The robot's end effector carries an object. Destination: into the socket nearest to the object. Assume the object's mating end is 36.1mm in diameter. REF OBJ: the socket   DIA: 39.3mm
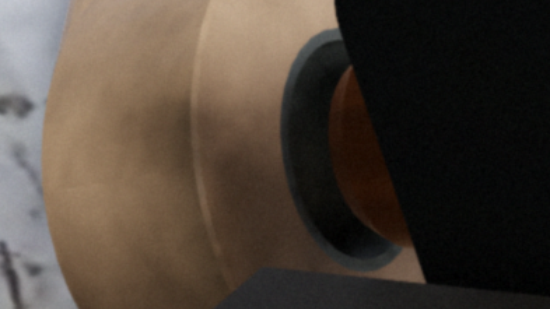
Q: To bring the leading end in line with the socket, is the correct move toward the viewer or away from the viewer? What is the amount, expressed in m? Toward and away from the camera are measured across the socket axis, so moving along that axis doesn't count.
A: away, 0.0039 m
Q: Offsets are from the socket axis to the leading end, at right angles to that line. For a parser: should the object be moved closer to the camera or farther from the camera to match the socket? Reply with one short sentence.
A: It should be moved farther from the camera.
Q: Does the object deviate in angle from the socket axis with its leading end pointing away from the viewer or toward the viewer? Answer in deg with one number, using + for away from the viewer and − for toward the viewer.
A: 1.2
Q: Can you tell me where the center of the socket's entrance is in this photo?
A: (356, 147)
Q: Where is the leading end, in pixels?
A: (381, 144)
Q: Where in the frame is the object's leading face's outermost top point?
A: (367, 52)
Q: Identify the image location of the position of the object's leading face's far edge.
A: (429, 135)
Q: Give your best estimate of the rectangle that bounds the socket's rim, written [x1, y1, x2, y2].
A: [288, 39, 415, 258]
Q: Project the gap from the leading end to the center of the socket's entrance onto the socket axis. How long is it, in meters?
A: 0.0078 m
